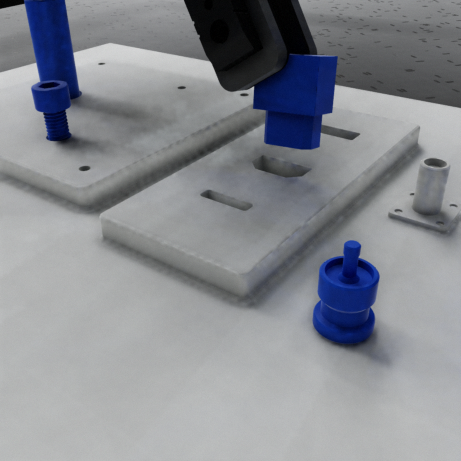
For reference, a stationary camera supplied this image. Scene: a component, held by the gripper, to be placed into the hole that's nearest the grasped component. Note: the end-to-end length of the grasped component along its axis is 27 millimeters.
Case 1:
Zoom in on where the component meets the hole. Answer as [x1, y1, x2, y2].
[160, 30, 400, 270]
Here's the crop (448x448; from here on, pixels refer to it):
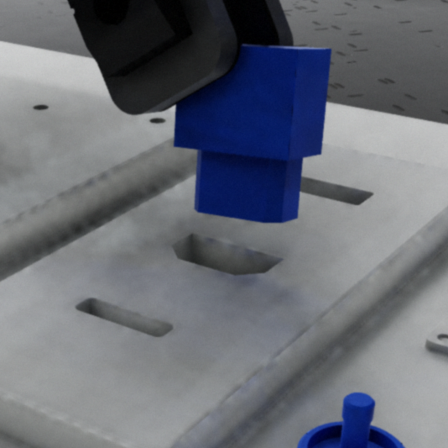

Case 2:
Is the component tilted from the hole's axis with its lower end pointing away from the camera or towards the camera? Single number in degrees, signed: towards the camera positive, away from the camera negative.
13

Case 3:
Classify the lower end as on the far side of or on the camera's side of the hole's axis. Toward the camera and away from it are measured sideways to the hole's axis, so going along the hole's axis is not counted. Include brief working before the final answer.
Lower end at (242, 214), hole at (222, 255)
Gap along the axis ≈ 8.4 mm
Pushed straight in, it lands at (240, 260)
Its miss has a component of 4.7 px towards the camera
Scale that way ≈ 2.52 px/mm
Offset = 4.7 / 2.52 = 1.9 mm
So: Camera's side

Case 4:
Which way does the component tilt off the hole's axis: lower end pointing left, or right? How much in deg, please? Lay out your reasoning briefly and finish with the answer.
Lower end at (242, 214)
20 mm back along its center line: (251, 89)
If it were straight, that would be at (247, 94)
The difference has a component of 3.6 px right
At about 6.38 px/mm, that's 3.6 / 6.38 = 0.6 mm
Its top leans asin(0.6 / 20) = 2° that way, so its lower end points left
So: 2° left
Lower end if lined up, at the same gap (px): (223, 209)
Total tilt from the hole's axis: 13°
